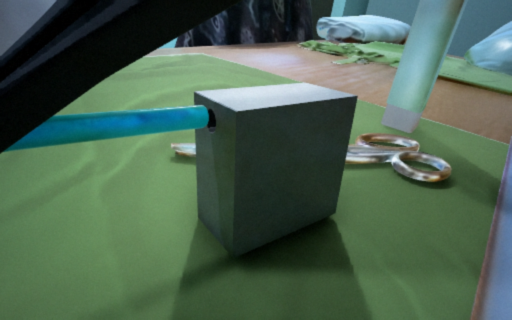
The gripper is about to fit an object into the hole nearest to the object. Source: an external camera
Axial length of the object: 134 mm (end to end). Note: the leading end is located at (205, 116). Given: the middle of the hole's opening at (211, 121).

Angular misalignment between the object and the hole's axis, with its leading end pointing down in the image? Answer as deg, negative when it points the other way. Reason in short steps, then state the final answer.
Leading end at (205, 116)
30 mm back along its center line: (109, 125)
If it were straight, that would be at (110, 128)
The difference has a component of 3.2 px up in the image
At about 3.56 px/mm, that's 3.2 / 3.56 = 0.9 mm
Its tail end leans asin(0.9 / 30) = 2° that way, so its leading end points down in the image
Final answer: 2
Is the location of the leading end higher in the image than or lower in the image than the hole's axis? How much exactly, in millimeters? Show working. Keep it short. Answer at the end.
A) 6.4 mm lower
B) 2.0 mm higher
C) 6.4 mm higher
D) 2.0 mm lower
Leading end at (205, 116), hole at (211, 121)
Gap along the axis ≈ 2.7 mm
Pushed straight in, it lands at (212, 115)
Its miss has a component of 5.7 px up in the image
Scale that way ≈ 2.9 px/mm
Offset = 5.7 / 2.9 = 2.0 mm
Final answer: B
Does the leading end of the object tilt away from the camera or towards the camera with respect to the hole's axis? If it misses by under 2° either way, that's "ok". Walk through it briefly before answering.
Leading end at (205, 116)
30 mm back along its center line: (109, 125)
If it were straight, that would be at (110, 128)
The difference has a component of 0.2 px towards the camera
At about 0.6 px/mm, that's 0.2 / 0.6 = 0.3 mm
Its tail end leans asin(0.3 / 30) = 1° that way, so its leading end points away from the camera
Final answer: ok
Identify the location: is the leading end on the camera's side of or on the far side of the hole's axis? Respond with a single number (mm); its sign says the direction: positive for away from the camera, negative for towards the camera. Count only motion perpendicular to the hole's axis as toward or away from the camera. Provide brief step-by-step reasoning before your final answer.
Leading end at (205, 116), hole at (211, 121)
Gap along the axis ≈ 2.7 mm
Pushed straight in, it lands at (212, 115)
Its miss has a component of 2.2 px towards the camera
Scale that way ≈ 1.28 px/mm
Offset = 2.2 / 1.28 = 1.7 mm
Final answer: -1.7
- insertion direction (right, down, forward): [0.81, -0.20, 0.55]
